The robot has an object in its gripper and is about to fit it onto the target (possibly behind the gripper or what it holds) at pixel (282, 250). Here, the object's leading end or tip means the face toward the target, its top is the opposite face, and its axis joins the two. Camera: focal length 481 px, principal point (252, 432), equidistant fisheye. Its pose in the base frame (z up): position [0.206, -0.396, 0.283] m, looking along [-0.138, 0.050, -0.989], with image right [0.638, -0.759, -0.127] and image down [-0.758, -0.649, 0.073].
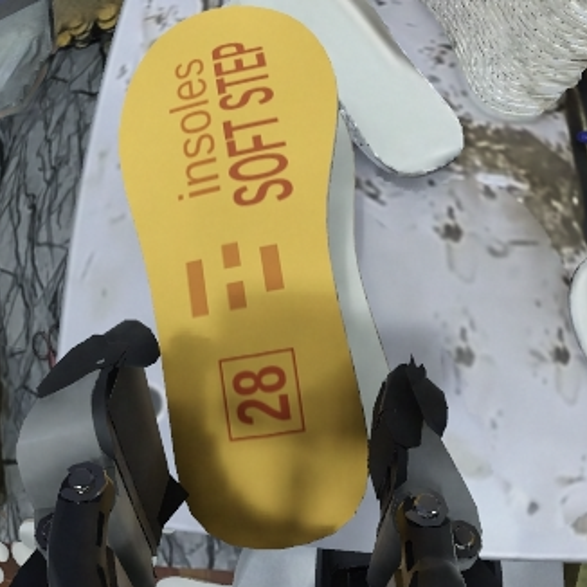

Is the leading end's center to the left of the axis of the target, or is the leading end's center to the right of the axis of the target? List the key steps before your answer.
Leading end at (230, 227), target at (282, 250)
Gap along the axis ≈ 50.0 mm
Pushed straight on, it lands at (251, 268)
Its miss has a component of 35.4 px to the left
Scale that way ≈ 2.45 px/mm
Offset = 35.4 / 2.45 = 14.4 mm
=> left
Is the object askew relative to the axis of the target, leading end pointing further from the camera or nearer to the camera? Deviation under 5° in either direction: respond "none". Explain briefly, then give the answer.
Leading end at (230, 227)
10 mm back along its center line: (222, 215)
If it were straight, that would be at (224, 216)
The difference has a component of 1.5 px further from the camera
At about 3.07 px/mm, that's 1.5 / 3.07 = 0.5 mm
Its top leans asin(0.5 / 10) = 3° that way, so its leading end points nearer to the camera
=> none
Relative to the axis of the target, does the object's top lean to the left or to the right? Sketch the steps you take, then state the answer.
Leading end at (230, 227)
10 mm back along its center line: (222, 215)
If it were straight, that would be at (224, 216)
The difference has a component of 1.9 px to the left
At about 3.46 px/mm, that's 1.9 / 3.46 = 0.5 mm
Its top leans asin(0.5 / 10) = 3° that way, so its leading end points to the right
=> left
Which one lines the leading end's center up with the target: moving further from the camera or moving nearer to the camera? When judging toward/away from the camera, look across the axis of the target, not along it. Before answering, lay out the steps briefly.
Leading end at (230, 227), target at (282, 250)
Gap along the axis ≈ 50.0 mm
Pushed straight on, it lands at (251, 268)
Its miss has a component of 7.0 px nearer to the camera
Scale that way ≈ 2.31 px/mm
Offset = 7.0 / 2.31 = 3.0 mm
=> further
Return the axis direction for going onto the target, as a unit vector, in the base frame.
[0.00, 0.00, -1.00]
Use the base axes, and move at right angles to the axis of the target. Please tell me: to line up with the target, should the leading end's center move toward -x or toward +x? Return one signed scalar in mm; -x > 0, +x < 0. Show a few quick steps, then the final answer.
Move to the right ≈ 14.4 mm, along [0.85, -0.53, 0.00]
Move further from the camera ≈ 3.0 mm, along [0.53, 0.85, 0.00]
x: 14.4 × 0.85 + 3.0 × 0.53 = 13.8 mm
=> -13.8
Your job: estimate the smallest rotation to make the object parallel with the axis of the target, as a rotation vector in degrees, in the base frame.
[4, 1, 0]
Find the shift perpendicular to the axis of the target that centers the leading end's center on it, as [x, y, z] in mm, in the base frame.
[13.9, -5.0, 0.0]
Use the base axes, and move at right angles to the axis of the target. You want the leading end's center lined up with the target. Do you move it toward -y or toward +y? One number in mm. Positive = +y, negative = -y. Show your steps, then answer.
Move to the right ≈ 14.4 mm, along [0.85, -0.53, 0.00]
Move further from the camera ≈ 3.0 mm, along [0.53, 0.85, 0.00]
y: 14.4 × -0.53 + 3.0 × 0.85 = -5.1 mm
=> -5.1
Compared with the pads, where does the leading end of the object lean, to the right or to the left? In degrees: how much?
Can't tell exactly from this view: probably between 14° left and 14° right. A closer look or another angle would help.
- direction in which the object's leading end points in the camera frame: [0.19, -0.04, 0.98]
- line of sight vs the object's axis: 26°
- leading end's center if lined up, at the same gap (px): (271, 203)
